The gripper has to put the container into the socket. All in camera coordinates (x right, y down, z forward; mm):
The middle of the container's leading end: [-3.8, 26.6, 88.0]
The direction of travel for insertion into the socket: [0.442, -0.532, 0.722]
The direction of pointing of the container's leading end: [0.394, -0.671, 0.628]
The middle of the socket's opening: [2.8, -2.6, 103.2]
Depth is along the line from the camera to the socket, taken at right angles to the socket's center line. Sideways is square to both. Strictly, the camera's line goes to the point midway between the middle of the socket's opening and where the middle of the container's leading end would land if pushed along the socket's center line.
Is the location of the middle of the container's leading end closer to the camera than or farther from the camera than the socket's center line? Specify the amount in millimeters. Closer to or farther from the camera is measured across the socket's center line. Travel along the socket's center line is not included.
Farther, 10 mm
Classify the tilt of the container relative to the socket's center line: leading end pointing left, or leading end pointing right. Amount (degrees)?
Left, 6.5 degrees
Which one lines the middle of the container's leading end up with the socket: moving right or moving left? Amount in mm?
Left, 13 mm
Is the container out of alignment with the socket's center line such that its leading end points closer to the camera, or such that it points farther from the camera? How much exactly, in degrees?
Closer, 7.6 degrees
